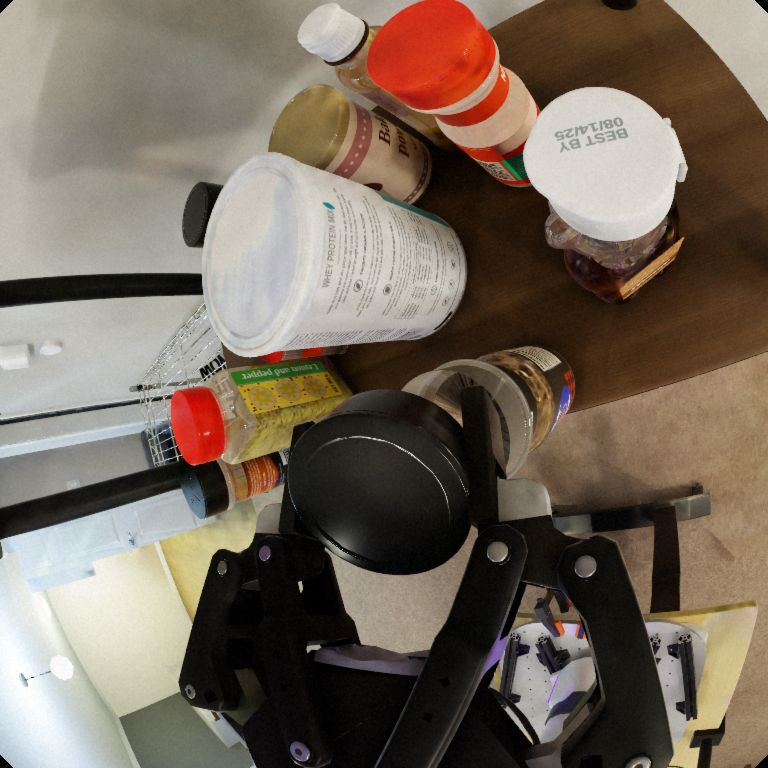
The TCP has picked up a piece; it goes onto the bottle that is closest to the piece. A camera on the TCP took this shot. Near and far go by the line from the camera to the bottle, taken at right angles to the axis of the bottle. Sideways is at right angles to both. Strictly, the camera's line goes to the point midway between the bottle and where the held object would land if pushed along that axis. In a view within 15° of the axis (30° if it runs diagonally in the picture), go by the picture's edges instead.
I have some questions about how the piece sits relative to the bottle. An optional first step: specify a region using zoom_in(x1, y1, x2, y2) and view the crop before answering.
zoom_in(320, 310, 620, 610)
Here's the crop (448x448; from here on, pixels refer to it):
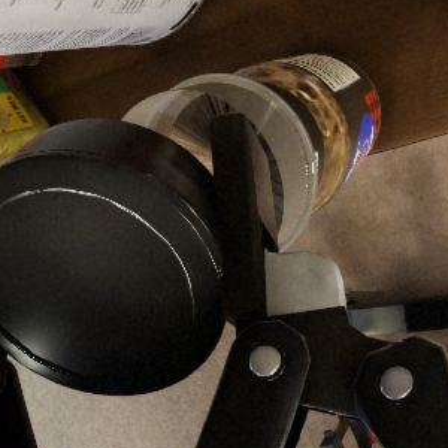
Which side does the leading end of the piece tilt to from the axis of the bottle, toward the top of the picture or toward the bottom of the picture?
Up
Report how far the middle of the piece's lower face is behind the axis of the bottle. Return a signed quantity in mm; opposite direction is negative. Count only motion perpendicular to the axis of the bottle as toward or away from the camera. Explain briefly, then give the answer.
Leading end at (110, 240), bottle at (218, 174)
Gap along the axis ≈ 41.6 mm
Pushed straight on, it lands at (204, 187)
Its miss has a component of 18.6 px away from the viewer
Scale that way ≈ 3.32 px/mm
Offset = 18.6 / 3.32 = 5.6 mm
Answer: +5.6
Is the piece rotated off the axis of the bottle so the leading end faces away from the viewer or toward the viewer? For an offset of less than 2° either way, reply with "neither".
Away
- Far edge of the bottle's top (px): (148, 214)
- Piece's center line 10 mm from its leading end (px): (94, 266)
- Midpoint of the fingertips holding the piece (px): (108, 151)
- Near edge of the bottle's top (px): (300, 125)
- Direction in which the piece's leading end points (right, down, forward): [0.32, -0.29, 0.90]
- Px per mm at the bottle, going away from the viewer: 3.4
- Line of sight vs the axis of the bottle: 29°
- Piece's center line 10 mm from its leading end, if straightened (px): (79, 256)
